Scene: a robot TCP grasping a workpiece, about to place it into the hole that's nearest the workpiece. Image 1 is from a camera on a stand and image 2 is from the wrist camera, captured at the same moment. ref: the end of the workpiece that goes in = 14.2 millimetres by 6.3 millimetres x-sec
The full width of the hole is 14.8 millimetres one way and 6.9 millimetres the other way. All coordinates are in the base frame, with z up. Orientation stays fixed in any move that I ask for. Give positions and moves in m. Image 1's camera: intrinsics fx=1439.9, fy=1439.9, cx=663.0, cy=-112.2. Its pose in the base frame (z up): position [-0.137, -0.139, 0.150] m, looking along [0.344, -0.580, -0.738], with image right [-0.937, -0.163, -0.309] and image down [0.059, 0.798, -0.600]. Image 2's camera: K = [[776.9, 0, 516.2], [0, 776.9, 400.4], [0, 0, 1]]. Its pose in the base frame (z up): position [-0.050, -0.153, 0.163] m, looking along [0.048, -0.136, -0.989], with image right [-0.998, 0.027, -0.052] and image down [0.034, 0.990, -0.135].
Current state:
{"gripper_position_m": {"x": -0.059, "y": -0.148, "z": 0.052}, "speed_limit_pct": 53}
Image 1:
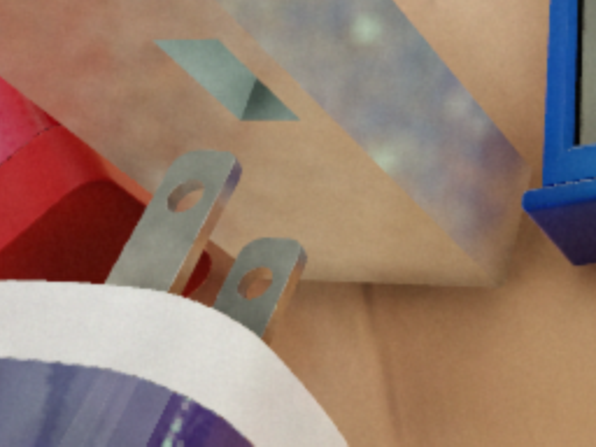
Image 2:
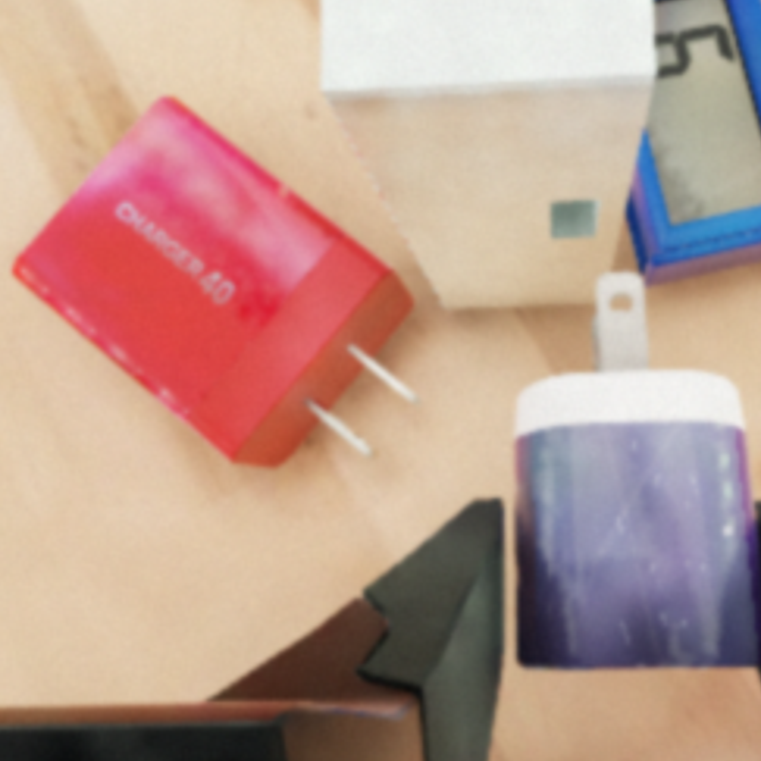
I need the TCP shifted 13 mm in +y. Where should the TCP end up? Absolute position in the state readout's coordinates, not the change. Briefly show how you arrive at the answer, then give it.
Now at {"x": -0.059, "y": -0.148, "z": 0.052}
Move by {"x": 0.000, "y": 0.013, "z": 0.000}
x: -0.059 + 0.000 = -0.059
y: -0.148 + 0.013 = -0.135
z: 0.052 + 0.000 = 0.052
Answer: {"x": -0.059, "y": -0.135, "z": 0.052}
